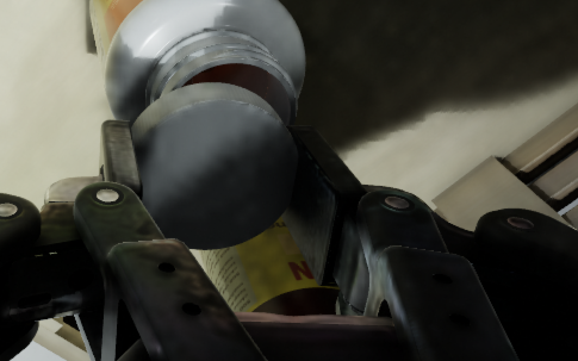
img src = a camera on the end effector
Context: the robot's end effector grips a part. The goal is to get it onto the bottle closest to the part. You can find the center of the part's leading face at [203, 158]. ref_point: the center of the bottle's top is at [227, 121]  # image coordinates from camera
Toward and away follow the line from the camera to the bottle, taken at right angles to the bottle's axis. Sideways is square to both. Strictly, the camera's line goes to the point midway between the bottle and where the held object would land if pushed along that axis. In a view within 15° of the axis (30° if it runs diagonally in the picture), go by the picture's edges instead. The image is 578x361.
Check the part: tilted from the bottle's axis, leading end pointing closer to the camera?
No
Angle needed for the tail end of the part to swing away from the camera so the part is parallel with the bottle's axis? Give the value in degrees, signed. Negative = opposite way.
3.1
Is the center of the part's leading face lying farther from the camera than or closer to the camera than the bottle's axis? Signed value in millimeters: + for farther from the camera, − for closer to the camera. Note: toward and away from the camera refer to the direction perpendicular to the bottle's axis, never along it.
1.9
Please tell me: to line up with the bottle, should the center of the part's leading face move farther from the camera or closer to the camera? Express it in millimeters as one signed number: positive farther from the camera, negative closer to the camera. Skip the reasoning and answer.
-1.9
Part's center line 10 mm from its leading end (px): [211, 178]
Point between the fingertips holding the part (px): [201, 159]
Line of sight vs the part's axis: 30.1 degrees
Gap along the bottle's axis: 8.3 mm
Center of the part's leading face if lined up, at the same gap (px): [235, 137]
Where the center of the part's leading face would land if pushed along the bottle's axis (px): [197, 141]
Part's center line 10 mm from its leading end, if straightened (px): [212, 180]
